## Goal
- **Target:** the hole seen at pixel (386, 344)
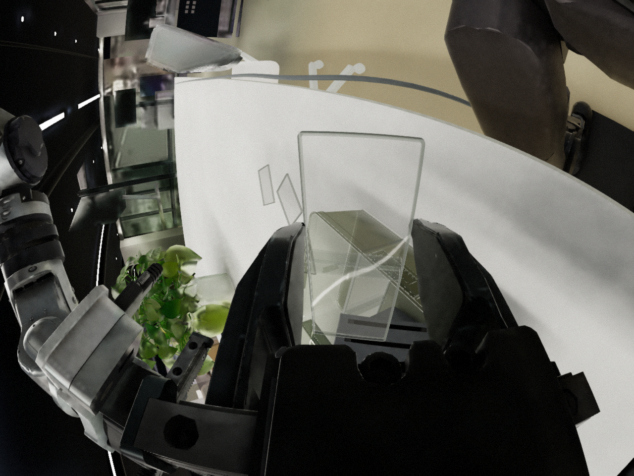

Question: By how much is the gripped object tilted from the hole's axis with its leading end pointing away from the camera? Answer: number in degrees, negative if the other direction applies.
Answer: -1
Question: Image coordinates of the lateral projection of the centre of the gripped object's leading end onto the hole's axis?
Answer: [387, 339]
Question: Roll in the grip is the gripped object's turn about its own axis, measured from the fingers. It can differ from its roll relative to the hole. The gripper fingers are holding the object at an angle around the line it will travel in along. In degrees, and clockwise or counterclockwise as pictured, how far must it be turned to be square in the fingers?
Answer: 9 degrees, counterclockwise
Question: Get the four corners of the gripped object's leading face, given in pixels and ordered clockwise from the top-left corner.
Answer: [313, 330], [385, 339], [385, 342], [312, 333]
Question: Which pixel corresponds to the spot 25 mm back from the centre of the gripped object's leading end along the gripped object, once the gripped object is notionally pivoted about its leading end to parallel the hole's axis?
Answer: [351, 310]
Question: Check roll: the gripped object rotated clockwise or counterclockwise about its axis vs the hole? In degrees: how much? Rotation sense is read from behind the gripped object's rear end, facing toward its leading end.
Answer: 2° counterclockwise
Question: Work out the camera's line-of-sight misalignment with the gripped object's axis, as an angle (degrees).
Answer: 32
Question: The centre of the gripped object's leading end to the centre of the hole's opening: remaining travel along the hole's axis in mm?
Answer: 5.0 mm
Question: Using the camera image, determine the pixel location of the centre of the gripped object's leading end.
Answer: [349, 336]
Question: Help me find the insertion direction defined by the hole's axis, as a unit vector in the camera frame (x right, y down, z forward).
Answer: [0.04, 0.77, 0.63]
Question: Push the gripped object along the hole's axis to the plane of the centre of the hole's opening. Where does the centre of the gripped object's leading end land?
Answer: [348, 341]
